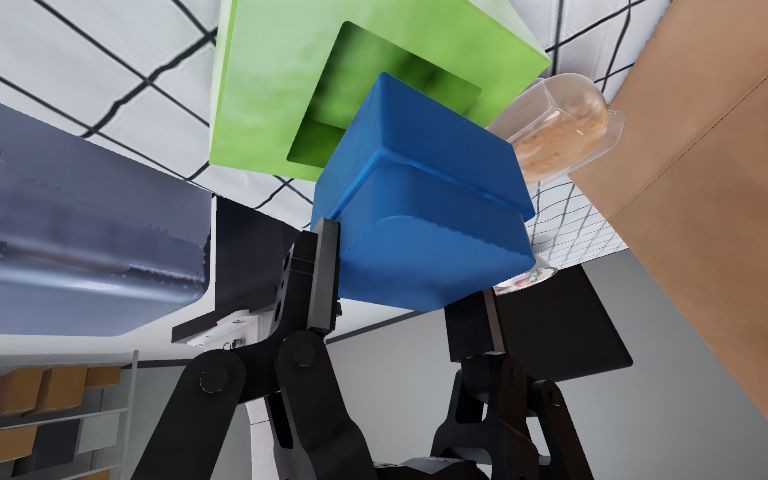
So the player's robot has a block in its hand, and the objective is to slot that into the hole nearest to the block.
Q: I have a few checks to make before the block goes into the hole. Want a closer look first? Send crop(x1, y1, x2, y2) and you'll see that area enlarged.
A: crop(190, 0, 600, 410)
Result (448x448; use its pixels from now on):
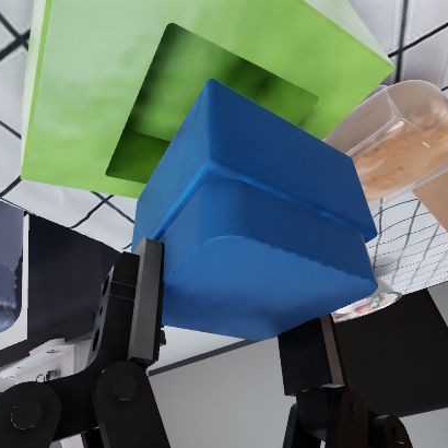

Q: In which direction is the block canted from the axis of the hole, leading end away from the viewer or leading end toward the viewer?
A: Away

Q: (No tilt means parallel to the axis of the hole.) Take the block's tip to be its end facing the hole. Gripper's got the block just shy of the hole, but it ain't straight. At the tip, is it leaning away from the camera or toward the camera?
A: Away

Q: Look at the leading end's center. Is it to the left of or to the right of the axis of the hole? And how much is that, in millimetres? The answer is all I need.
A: Right, 6.2 mm

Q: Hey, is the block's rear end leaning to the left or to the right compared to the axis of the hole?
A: Left

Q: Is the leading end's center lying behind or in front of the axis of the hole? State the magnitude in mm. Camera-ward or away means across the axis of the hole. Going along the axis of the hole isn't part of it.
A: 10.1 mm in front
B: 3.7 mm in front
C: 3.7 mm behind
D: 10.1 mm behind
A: D

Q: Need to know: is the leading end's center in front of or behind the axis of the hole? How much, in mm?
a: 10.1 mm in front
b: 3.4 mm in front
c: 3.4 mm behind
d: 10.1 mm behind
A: d

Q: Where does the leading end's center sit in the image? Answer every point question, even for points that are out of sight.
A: [237, 180]

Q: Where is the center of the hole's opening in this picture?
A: [208, 138]

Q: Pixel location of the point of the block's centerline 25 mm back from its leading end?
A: [241, 229]

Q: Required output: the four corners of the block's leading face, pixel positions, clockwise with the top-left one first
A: [209, 73], [353, 157], [253, 240], [136, 200]

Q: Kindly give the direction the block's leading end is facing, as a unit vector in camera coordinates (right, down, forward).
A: [-0.02, -0.86, 0.51]

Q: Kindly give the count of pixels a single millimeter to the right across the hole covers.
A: 2.5

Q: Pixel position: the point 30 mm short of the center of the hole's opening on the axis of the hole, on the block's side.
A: [226, 197]

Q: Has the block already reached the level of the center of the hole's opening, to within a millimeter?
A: No

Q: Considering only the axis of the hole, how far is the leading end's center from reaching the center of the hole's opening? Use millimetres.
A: 16.7 mm

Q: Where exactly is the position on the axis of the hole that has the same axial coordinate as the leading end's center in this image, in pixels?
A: [217, 169]

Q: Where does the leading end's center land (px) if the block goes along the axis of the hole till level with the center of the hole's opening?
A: [227, 150]

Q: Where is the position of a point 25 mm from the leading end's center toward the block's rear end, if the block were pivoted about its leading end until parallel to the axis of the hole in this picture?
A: [254, 231]
